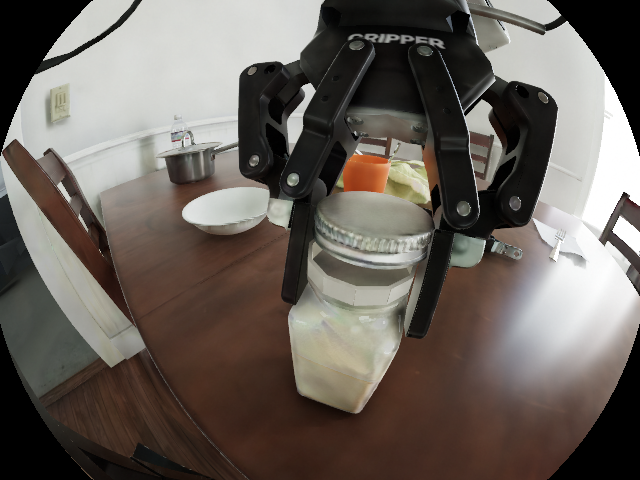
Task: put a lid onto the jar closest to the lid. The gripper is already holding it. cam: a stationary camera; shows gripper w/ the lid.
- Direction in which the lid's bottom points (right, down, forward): [-0.04, 0.86, 0.50]
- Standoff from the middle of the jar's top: 0.21 cm
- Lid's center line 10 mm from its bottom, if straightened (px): (376, 209)
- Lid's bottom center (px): (372, 234)
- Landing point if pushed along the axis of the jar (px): (371, 239)
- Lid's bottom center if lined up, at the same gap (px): (364, 246)
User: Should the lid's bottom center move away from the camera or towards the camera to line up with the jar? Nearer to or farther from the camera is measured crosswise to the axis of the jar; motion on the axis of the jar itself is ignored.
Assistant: Towards
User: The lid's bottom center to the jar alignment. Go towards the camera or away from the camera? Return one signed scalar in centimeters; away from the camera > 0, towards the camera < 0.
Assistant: -0.94
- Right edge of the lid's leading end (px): (429, 244)
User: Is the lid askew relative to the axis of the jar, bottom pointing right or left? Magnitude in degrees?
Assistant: Left, 1°
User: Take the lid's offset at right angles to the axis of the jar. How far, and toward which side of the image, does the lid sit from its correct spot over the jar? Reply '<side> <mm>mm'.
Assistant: right 2.1mm
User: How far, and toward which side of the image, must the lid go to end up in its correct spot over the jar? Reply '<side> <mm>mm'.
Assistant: left 2.1mm
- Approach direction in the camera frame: [-0.03, 0.86, 0.51]
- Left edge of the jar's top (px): (309, 242)
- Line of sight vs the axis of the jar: 57°
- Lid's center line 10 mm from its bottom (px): (376, 209)
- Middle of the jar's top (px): (363, 251)
